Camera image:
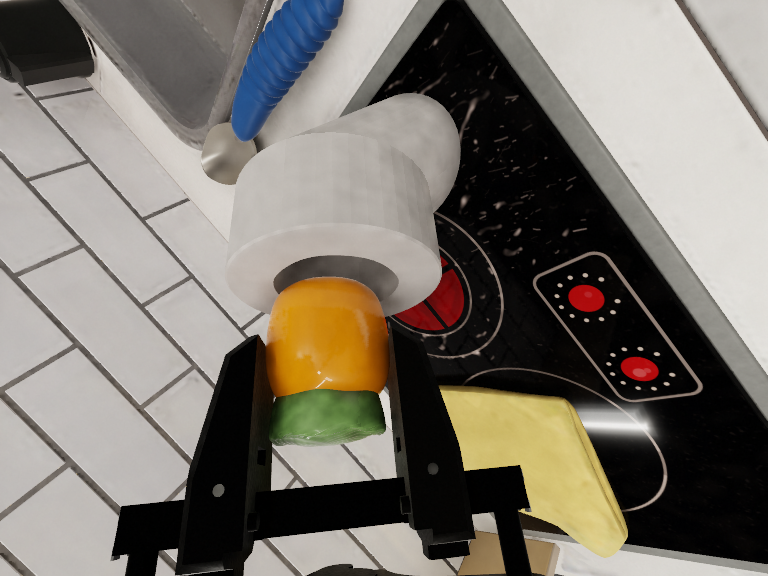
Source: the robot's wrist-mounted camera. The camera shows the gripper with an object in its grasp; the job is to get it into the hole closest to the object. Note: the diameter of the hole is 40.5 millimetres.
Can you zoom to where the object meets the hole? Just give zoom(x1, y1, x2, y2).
zoom(200, 220, 480, 500)
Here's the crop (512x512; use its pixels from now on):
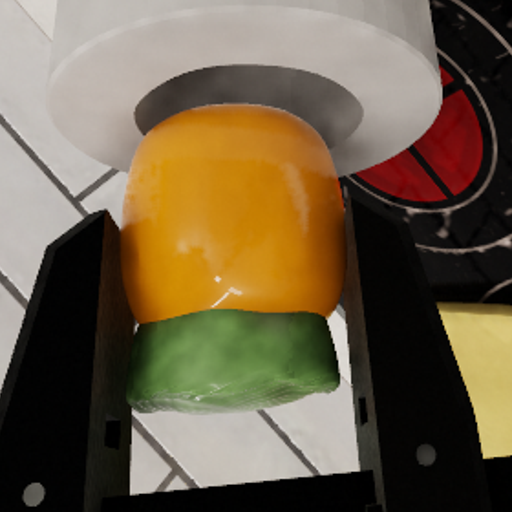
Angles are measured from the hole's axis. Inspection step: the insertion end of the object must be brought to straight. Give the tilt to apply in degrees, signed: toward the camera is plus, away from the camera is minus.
-1.6°
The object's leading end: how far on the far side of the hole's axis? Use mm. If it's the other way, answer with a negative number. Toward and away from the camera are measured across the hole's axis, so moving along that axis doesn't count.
4.1
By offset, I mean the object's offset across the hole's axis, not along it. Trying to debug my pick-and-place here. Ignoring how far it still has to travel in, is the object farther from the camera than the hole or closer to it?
Farther
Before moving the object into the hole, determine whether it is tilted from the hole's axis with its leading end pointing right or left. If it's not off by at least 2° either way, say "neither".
neither
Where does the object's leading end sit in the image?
[235, 133]
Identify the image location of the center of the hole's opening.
[251, 121]
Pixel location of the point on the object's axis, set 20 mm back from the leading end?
[235, 238]
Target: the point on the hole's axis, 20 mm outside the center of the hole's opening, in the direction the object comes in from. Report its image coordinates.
[253, 227]
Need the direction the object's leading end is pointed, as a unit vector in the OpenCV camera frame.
[-0.06, -0.91, 0.41]
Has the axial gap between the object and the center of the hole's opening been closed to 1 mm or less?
yes
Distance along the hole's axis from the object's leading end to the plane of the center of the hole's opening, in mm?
0.4 mm
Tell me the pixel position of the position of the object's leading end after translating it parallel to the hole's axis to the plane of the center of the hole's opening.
[235, 131]
